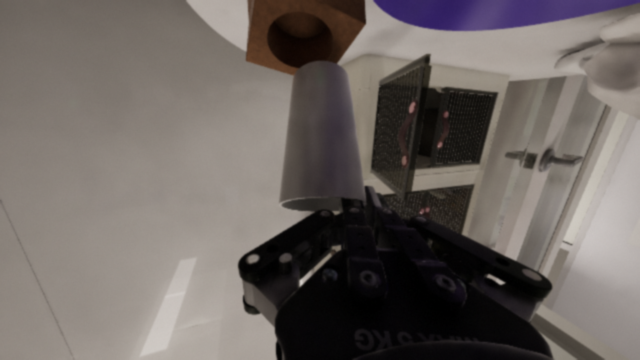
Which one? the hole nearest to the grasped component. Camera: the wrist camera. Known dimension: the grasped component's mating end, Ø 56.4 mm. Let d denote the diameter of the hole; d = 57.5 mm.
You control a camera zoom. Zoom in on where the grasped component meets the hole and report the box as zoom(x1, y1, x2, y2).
zoom(160, 0, 500, 340)
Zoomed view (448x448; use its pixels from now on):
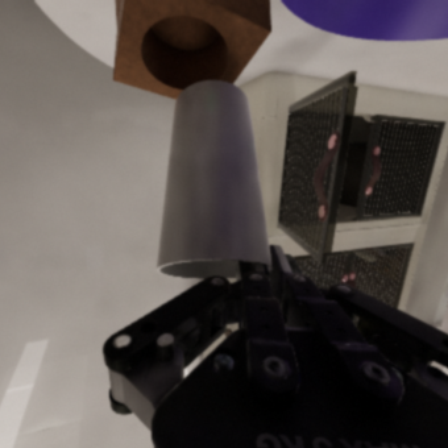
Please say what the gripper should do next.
Tilt the grasped component's tail end 6 deg farther from the camera, pivoting on its leading end. Move the grasped component 18.4 mm left and 13.2 mm closer to the camera. Then slide it straight in.
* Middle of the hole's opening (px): [185, 58]
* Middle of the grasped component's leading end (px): [212, 111]
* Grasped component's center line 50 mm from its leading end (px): [213, 175]
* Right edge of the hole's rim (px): [228, 60]
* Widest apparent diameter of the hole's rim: 88 px
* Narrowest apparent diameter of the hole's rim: 73 px
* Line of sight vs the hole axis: 45 deg
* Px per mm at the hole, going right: 1.5
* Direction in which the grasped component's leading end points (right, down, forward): [-0.01, -0.96, 0.29]
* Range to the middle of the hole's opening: 21.6 cm
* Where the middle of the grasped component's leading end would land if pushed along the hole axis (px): [212, 75]
